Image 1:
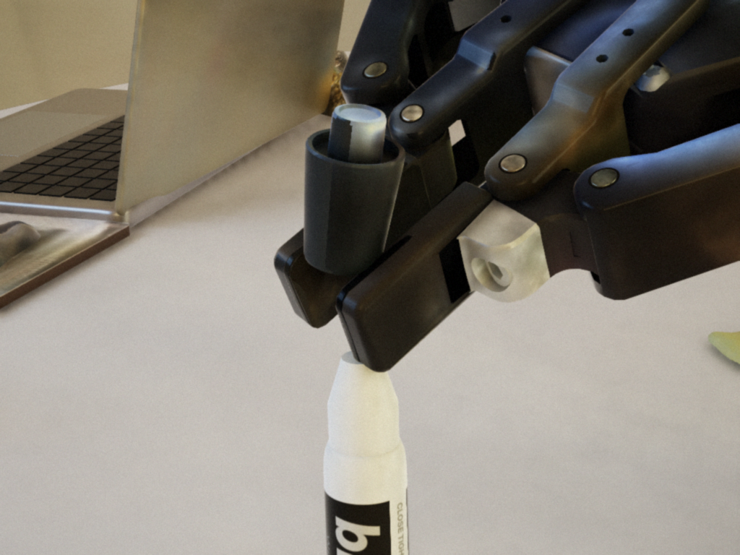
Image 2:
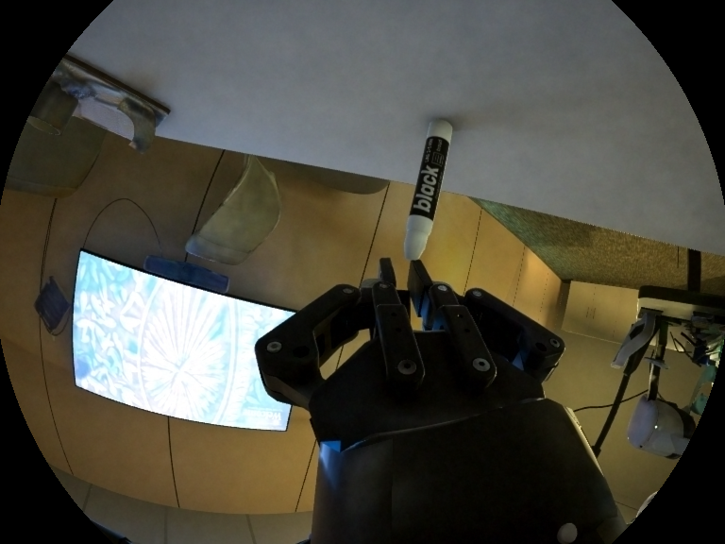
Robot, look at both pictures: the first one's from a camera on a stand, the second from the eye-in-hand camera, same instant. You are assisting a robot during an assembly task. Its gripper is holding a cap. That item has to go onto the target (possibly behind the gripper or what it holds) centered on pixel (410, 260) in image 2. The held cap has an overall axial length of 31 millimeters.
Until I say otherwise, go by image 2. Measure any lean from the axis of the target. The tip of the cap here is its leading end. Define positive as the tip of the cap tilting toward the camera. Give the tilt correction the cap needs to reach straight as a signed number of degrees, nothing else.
-2

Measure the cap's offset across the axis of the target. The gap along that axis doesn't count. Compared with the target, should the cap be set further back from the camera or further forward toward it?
Further forward

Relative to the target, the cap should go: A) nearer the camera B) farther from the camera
A

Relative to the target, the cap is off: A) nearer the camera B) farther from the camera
B

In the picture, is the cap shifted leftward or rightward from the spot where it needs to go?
It's shifted leftward.

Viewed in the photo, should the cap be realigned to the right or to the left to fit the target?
Right

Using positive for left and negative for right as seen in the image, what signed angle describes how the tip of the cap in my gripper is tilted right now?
12°

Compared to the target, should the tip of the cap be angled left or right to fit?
Right.
